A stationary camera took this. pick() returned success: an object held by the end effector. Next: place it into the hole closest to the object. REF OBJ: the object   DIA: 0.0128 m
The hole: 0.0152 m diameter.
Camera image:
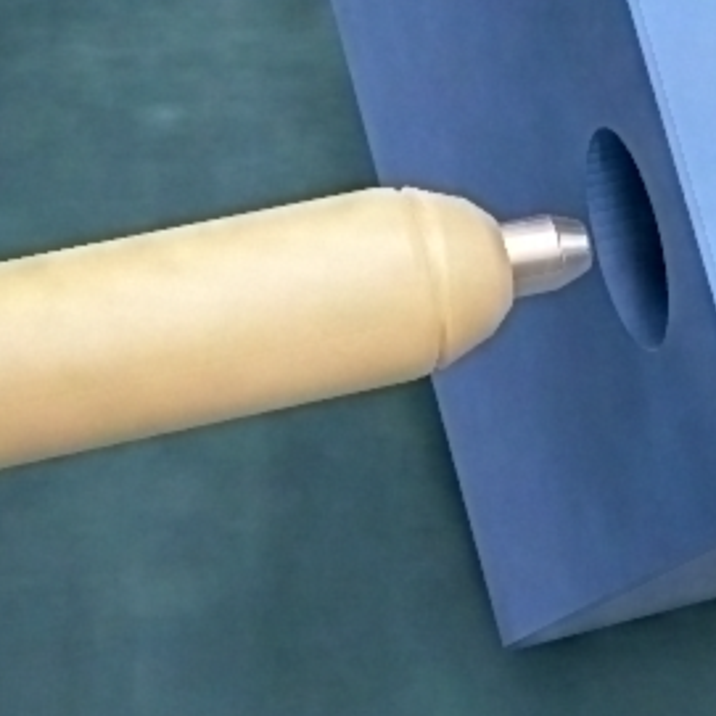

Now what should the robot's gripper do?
It's lined up and straight, so push it straight in.
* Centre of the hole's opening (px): [626, 239]
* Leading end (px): [586, 244]
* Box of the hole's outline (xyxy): [586, 127, 668, 351]
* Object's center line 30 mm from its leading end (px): [146, 335]
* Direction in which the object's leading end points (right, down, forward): [0.95, -0.18, 0.24]
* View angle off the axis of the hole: 73 degrees
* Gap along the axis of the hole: 3 mm
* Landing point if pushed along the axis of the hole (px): [627, 234]
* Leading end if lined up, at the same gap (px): [585, 248]
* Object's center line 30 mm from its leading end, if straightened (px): [148, 344]
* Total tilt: 1 degree
